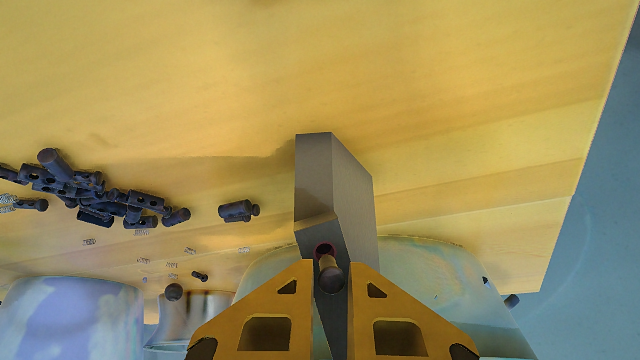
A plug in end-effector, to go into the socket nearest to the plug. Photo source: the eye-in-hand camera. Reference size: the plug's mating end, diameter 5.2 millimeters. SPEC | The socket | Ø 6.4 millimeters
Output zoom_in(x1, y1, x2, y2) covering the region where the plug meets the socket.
zoom_in(270, 210, 370, 310)
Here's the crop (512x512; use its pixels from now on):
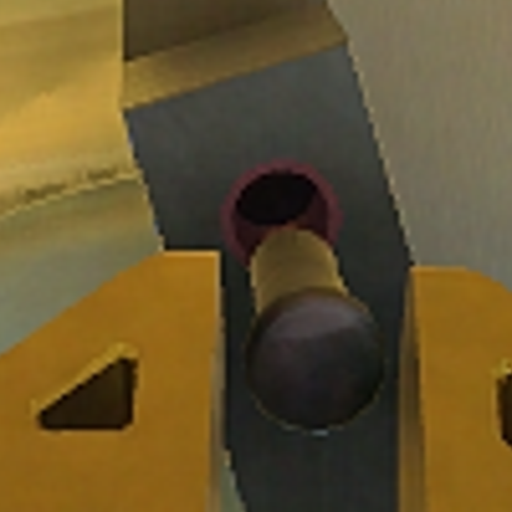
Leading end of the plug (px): (292, 269)
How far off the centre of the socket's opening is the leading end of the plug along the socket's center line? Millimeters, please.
Hard to tell when looking along the axis: roughly 7 to 21 mm. A look from the side would settle it.
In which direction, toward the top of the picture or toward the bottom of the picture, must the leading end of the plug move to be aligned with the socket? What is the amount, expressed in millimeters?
0 mm
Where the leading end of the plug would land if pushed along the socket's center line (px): (278, 216)
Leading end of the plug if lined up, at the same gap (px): (295, 272)
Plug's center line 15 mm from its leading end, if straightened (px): (313, 348)
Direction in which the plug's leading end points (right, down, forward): [-0.06, -0.09, 0.99]
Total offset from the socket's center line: 0 mm
